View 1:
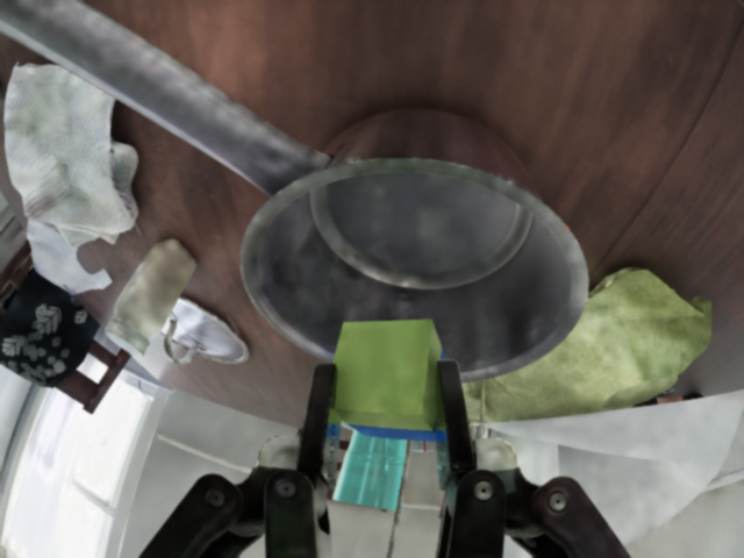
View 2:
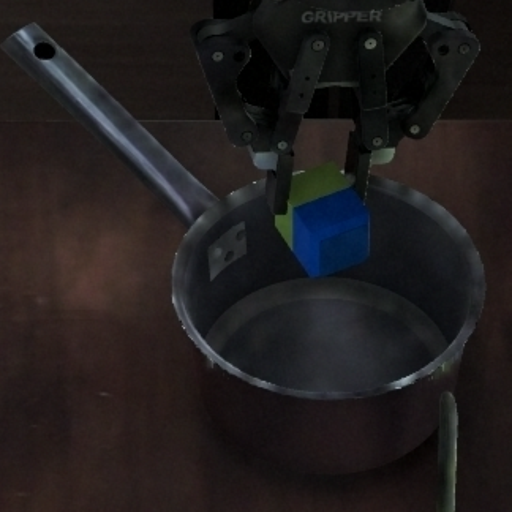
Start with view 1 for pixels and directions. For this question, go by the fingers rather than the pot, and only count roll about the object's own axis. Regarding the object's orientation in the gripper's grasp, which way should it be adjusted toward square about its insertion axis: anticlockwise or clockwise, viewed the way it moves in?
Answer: Clockwise
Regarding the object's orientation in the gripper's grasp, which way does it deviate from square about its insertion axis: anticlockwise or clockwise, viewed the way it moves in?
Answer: Anticlockwise
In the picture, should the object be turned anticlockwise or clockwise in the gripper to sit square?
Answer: clockwise
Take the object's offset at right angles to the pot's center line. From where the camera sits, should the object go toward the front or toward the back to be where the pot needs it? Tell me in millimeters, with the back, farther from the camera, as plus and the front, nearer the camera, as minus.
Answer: +8 mm
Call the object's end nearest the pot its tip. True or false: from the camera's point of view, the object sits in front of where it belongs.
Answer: True
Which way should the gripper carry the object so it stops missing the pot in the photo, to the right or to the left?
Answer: It should carry it to the right.
